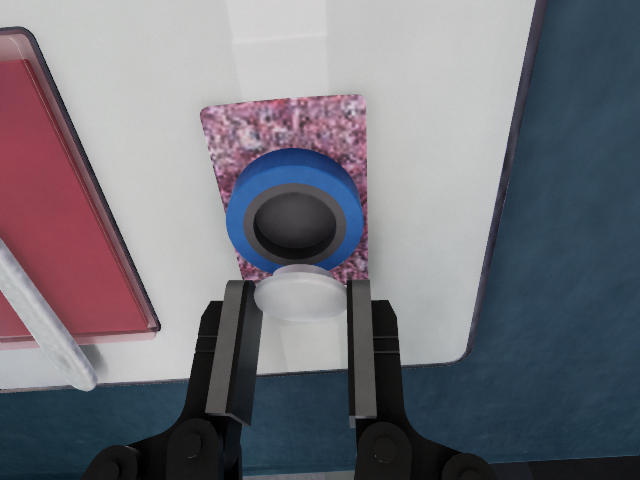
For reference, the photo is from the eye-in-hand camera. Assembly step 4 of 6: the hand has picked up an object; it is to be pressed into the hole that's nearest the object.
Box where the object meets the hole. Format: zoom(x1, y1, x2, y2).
zoom(170, 160, 380, 370)
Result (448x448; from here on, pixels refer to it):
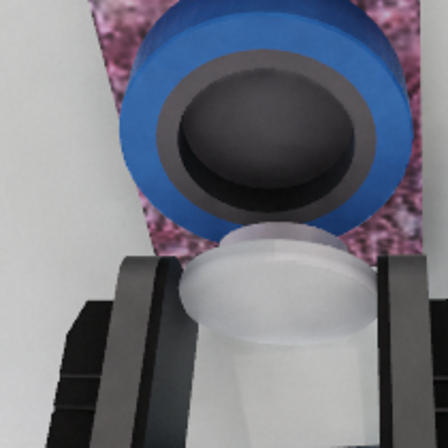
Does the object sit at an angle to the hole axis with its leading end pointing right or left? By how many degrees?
1 degree right
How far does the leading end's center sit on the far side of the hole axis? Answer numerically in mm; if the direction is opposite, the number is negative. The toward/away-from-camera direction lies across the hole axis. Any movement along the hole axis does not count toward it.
-0.4
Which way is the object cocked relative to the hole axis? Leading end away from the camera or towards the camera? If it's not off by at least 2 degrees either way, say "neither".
towards
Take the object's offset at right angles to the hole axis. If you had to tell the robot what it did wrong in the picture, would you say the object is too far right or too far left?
I'd say it's too far right.
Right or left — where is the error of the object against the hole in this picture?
Right
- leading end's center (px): (283, 254)
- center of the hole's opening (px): (266, 144)
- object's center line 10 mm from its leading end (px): (280, 317)
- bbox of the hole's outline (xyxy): [177, 68, 355, 212]
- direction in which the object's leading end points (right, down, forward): [0.02, -0.84, 0.54]
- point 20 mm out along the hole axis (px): (263, 221)
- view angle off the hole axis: 36 degrees
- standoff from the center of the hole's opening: 27.5 mm
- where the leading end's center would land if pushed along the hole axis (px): (285, 143)
